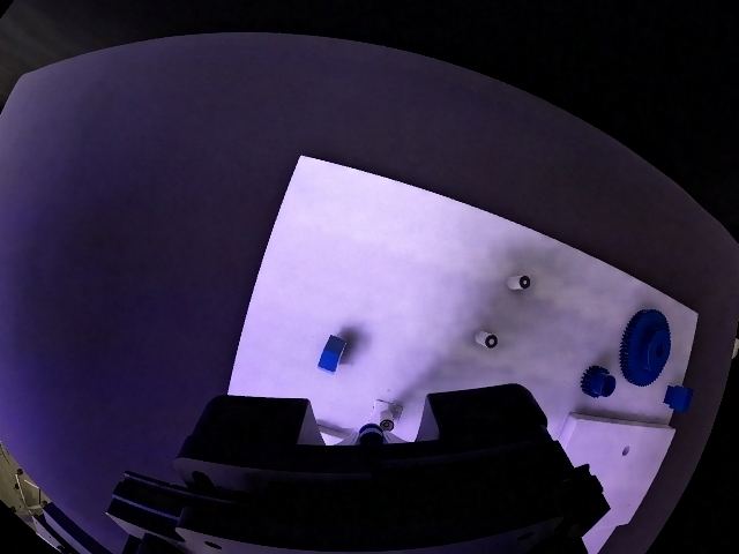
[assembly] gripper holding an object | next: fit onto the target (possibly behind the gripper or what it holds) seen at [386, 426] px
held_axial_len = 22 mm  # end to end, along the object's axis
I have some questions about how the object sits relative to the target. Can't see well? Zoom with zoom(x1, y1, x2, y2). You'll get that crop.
zoom(310, 370, 430, 490)
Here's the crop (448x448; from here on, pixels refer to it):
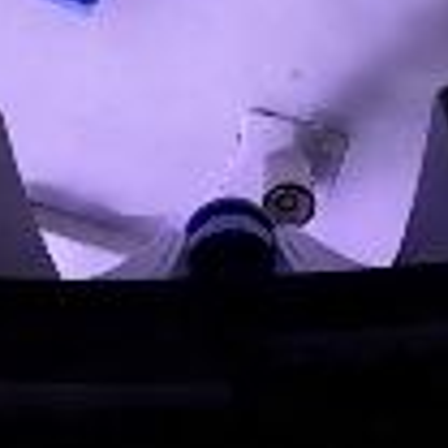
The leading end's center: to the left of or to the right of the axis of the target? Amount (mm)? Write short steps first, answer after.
Leading end at (231, 241), target at (288, 208)
Gap along the axis ≈ 7.0 mm
Pushed straight on, it lands at (231, 221)
Its miss has a component of 58.1 px left
Scale that way ≈ 6.58 px/mm
Offset = 58.1 / 6.58 = 8.8 mm
So: left, 8.8 mm
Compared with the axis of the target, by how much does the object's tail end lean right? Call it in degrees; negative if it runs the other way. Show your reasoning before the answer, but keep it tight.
Leading end at (231, 241)
10 mm back along its center line: (233, 264)
If it were straight, that would be at (231, 272)
The difference has a component of 2.1 px right
At about 7.22 px/mm, that's 2.1 / 7.22 = 0.3 mm
Its tail end leans asin(0.3 / 10) = 2° that way, so its leading end points left
So: 2
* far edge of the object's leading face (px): (234, 286)
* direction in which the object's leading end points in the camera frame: [-0.02, 0.18, 0.98]
